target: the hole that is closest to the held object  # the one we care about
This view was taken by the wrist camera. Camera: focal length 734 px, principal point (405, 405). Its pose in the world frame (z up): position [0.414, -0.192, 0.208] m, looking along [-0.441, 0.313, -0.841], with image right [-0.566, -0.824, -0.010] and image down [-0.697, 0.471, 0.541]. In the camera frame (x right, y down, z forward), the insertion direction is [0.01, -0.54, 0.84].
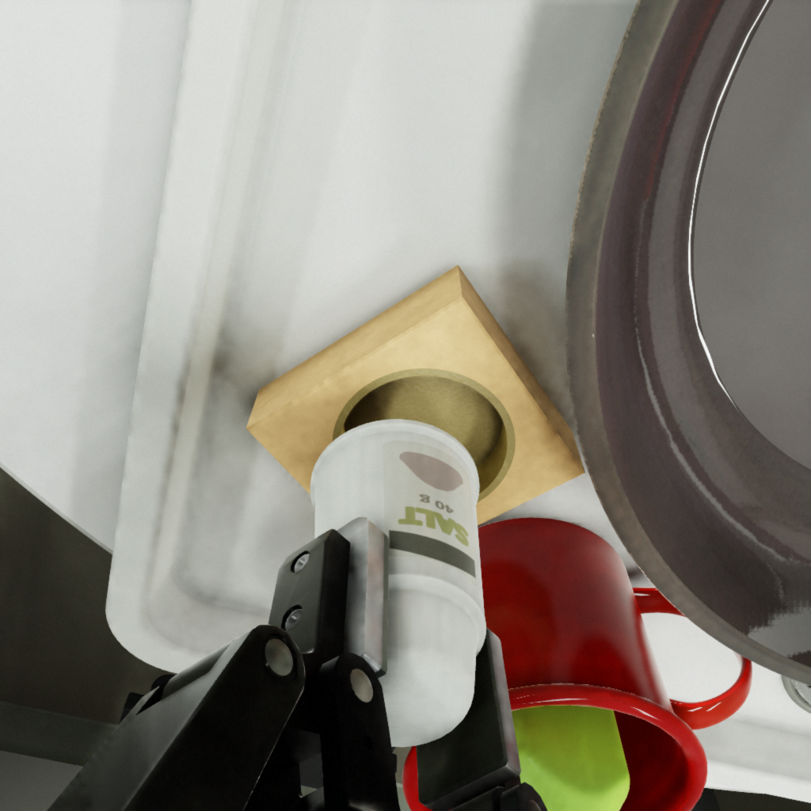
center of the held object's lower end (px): (394, 486)
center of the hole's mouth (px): (423, 447)
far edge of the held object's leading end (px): (395, 548)
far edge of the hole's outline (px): (422, 511)
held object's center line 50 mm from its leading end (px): (399, 633)
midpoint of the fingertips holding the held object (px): (404, 591)
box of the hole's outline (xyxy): [340, 376, 507, 511]
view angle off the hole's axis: 36°
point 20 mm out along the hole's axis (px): (424, 490)
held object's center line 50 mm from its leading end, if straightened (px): (389, 632)
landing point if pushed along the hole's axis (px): (396, 441)
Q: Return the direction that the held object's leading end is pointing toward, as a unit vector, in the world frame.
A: [0.03, 0.03, -1.00]
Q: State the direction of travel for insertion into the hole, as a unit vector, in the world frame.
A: [0.00, 0.00, -1.00]
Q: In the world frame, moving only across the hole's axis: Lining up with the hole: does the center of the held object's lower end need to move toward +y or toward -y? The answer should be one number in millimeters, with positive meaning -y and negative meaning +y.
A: +5.5
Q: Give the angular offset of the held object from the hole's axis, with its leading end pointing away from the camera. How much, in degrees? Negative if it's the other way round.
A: 0
